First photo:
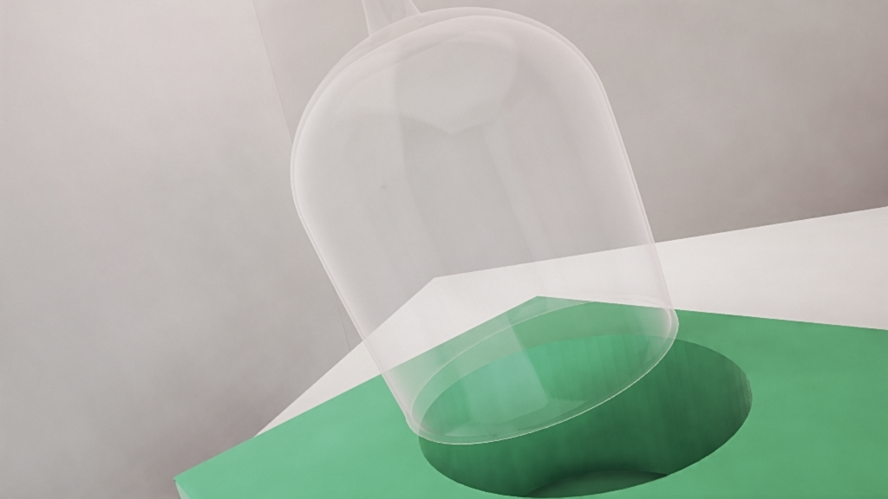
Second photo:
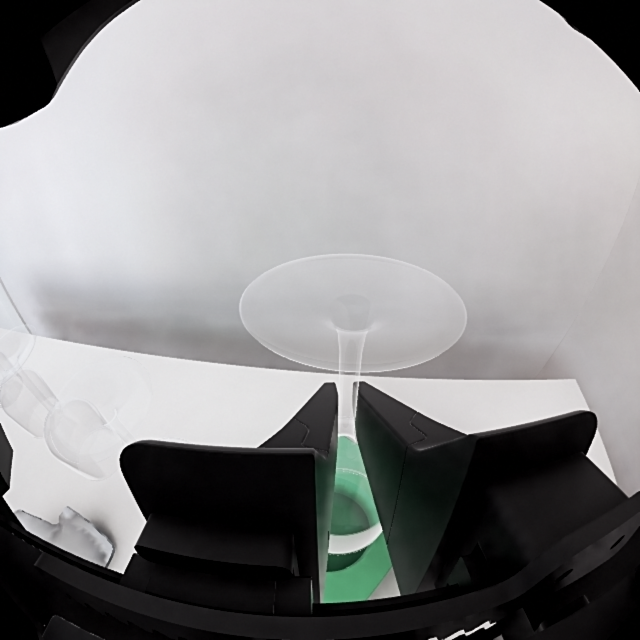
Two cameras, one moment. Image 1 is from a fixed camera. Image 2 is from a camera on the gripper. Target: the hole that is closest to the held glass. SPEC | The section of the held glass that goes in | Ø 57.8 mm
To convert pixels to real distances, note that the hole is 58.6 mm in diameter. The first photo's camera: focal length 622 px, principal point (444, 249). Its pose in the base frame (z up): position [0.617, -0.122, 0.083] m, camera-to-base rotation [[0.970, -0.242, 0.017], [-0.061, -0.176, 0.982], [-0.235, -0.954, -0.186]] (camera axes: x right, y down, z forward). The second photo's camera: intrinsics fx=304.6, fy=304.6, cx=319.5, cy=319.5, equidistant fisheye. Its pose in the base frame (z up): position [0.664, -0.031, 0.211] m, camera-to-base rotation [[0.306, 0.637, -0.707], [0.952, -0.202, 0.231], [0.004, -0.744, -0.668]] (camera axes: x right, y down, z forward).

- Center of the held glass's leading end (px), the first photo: (536, 362)
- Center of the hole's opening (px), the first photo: (574, 398)
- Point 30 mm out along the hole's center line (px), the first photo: (540, 241)
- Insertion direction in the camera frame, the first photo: [0.24, 0.95, 0.19]
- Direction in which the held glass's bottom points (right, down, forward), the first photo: [0.39, 0.91, 0.14]
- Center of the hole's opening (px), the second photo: (327, 522)
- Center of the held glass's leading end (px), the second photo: (338, 510)
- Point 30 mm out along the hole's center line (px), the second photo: (328, 512)
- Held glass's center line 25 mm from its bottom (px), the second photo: (340, 492)
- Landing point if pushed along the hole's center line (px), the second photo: (337, 512)
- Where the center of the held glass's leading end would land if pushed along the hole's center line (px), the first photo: (542, 387)
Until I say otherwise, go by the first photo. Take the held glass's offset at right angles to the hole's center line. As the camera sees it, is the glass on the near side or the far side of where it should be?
the far side
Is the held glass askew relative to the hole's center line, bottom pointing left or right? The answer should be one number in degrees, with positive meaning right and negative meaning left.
9
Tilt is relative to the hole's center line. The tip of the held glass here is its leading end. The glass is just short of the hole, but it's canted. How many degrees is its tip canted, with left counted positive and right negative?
-9°
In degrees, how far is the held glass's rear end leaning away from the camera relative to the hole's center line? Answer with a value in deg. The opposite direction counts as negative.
1
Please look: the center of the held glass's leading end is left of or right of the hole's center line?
Left
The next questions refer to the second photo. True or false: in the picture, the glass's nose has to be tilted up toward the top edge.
True
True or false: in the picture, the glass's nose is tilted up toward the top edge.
False
